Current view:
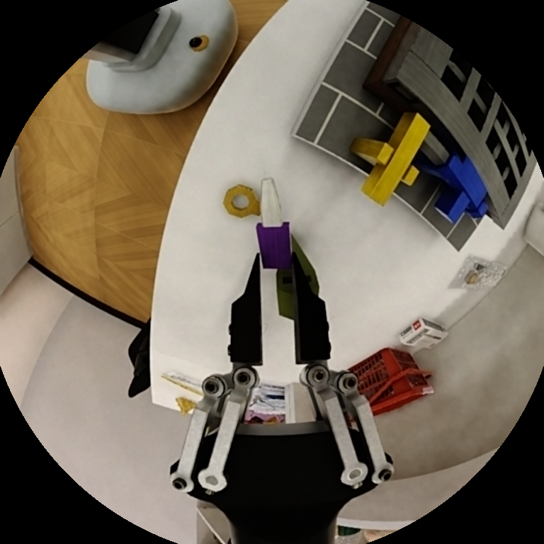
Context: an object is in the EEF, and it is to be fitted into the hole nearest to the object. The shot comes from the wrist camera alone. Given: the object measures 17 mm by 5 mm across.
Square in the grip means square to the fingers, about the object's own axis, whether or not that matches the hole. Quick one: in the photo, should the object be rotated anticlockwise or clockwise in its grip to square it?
It should be rotated anticlockwise in its grip.
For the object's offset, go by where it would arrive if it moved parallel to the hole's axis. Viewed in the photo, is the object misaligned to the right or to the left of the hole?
Left
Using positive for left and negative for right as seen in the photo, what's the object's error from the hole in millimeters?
+11 mm
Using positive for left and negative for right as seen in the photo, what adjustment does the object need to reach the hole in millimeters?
-11 mm
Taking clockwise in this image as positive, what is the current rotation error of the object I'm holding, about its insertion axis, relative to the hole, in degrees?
+8.2°
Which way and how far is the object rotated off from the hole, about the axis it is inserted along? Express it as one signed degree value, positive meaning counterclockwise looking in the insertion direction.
-8.2°
